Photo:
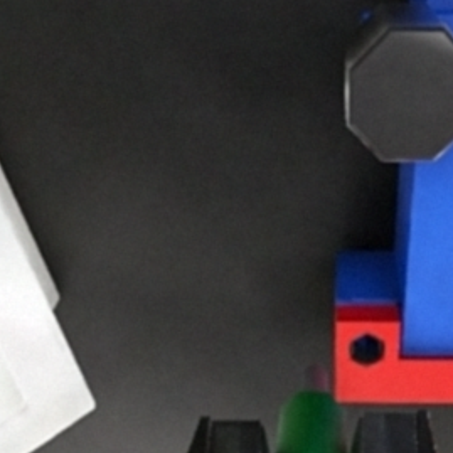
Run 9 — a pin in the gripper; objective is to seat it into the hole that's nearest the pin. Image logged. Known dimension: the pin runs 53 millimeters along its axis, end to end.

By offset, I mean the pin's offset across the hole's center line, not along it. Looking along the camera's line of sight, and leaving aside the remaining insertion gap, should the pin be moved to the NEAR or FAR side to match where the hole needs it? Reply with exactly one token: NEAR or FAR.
FAR
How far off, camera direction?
1.9 mm too close to the camera.
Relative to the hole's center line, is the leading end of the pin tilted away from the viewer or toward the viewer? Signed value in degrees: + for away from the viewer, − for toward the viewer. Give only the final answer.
3.8
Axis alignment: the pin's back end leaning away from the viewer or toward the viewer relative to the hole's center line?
toward
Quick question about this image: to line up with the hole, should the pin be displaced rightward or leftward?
It should be displaced rightward.
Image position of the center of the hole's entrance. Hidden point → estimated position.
(366, 349)
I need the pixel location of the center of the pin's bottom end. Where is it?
(315, 367)
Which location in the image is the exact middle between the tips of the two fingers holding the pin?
(310, 440)
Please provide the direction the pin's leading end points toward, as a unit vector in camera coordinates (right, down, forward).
[0.07, -0.48, 0.88]
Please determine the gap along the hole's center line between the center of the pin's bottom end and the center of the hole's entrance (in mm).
11.9
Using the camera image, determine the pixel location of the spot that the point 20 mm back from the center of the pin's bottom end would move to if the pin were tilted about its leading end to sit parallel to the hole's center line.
(312, 413)
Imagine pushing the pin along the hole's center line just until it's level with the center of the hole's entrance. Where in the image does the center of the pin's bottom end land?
(316, 343)
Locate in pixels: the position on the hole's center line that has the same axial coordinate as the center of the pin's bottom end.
(368, 373)
